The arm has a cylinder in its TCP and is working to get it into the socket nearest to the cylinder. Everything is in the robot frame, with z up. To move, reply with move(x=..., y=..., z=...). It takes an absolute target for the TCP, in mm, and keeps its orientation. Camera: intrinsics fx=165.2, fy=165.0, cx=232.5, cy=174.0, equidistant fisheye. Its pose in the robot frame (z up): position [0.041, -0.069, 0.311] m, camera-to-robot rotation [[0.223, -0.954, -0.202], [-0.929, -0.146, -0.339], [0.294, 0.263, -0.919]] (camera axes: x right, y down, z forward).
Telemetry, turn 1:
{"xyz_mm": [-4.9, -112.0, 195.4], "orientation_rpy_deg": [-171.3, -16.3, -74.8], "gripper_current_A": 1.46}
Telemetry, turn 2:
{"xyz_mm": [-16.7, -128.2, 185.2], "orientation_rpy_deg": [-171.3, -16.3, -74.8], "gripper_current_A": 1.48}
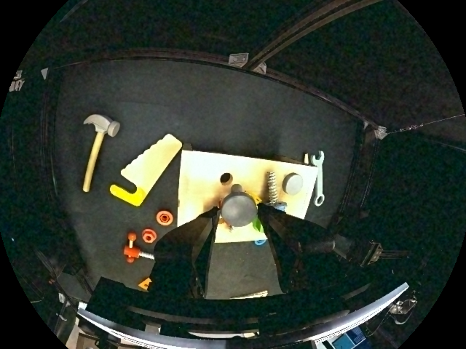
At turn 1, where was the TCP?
[-4.9, -112.0, 195.4]
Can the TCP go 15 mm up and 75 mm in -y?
move(x=-16.7, y=-203.2, z=200.2)
